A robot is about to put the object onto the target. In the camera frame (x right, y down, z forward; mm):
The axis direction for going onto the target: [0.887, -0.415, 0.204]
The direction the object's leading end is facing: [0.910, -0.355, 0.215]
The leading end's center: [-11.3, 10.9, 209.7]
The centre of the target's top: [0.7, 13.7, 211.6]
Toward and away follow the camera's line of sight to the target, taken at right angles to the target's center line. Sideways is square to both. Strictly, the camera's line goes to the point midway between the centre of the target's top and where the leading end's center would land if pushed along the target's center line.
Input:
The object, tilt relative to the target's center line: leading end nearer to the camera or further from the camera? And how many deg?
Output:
1 deg further
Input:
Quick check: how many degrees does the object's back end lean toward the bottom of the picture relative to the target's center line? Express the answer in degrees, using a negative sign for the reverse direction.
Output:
-4
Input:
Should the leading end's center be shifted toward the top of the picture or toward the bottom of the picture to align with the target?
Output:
down
